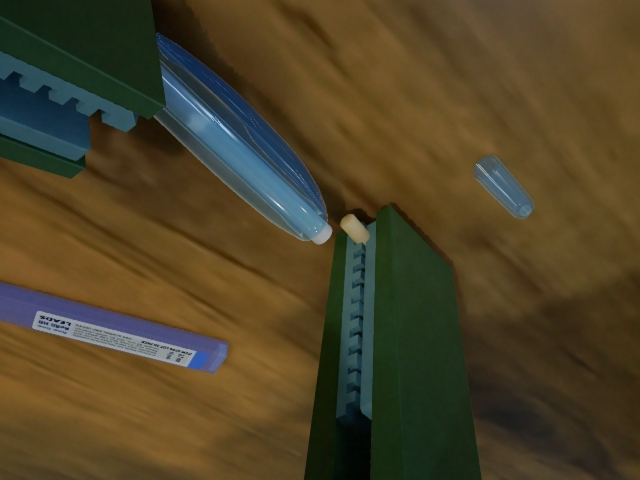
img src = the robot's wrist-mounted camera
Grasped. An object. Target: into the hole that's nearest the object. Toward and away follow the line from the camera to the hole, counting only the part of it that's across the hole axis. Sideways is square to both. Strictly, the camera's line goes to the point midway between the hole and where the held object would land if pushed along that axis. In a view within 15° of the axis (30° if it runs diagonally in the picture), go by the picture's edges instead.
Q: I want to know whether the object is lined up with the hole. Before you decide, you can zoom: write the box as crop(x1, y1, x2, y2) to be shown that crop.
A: crop(290, 140, 440, 290)
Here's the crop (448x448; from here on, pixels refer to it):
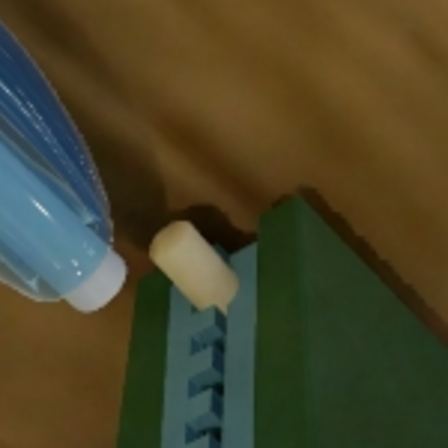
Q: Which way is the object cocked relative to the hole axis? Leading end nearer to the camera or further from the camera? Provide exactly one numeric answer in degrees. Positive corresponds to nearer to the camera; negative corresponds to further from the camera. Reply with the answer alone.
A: -4.2
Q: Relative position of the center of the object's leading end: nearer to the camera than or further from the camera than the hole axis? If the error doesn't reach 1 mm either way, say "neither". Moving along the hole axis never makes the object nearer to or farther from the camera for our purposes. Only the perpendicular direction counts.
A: Further
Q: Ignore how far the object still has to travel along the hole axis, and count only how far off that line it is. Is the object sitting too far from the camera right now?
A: Yes
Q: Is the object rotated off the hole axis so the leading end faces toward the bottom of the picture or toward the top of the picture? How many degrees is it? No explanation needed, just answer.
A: Up, 3.6 deg
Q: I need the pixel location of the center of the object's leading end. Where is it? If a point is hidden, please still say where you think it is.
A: [167, 237]
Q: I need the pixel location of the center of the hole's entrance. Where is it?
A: [101, 285]
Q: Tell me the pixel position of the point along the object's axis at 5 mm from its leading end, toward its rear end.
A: [211, 285]
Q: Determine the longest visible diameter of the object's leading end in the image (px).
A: 52 px
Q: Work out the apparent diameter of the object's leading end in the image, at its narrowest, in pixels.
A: 23 px
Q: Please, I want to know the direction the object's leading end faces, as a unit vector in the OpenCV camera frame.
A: [-0.62, -0.65, -0.43]
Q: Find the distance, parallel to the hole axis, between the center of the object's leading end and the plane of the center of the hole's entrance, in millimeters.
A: 5.7 mm
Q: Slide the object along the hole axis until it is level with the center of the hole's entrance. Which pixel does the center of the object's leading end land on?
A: [113, 186]
